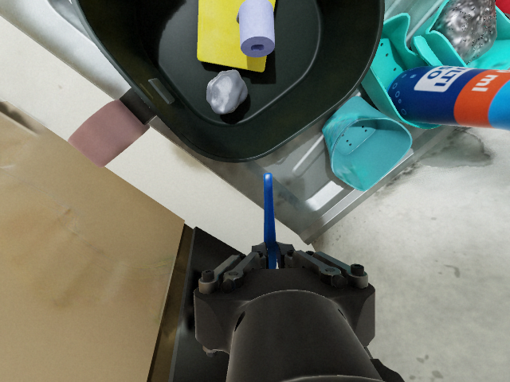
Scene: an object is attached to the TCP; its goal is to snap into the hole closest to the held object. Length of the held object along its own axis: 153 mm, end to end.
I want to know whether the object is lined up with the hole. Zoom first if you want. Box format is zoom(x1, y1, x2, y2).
zoom(130, 0, 400, 270)
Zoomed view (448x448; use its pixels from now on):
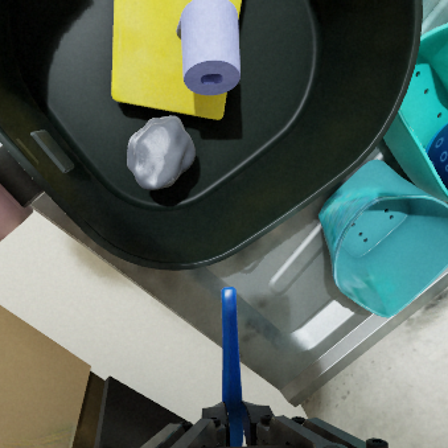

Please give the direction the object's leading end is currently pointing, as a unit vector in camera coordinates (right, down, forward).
[-0.05, -0.99, -0.12]

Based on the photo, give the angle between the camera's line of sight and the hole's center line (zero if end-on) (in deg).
59 degrees

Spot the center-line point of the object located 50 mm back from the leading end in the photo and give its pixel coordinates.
[231, 368]

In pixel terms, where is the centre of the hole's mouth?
[211, 79]

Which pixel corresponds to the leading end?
[228, 286]

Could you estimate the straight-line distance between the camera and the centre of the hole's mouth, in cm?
25.8 cm

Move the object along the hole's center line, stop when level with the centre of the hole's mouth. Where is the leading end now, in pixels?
[218, 74]

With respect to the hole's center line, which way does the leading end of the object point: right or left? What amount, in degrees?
0 degrees

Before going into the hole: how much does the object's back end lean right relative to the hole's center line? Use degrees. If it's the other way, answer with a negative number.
0

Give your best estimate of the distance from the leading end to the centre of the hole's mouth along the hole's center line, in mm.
124.1 mm

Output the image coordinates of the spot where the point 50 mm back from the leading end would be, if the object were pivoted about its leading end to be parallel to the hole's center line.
[232, 370]

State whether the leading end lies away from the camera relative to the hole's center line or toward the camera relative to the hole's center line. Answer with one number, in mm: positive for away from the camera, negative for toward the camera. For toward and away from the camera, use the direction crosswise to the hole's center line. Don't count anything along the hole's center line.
-3.7

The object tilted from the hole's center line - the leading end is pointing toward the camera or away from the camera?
toward
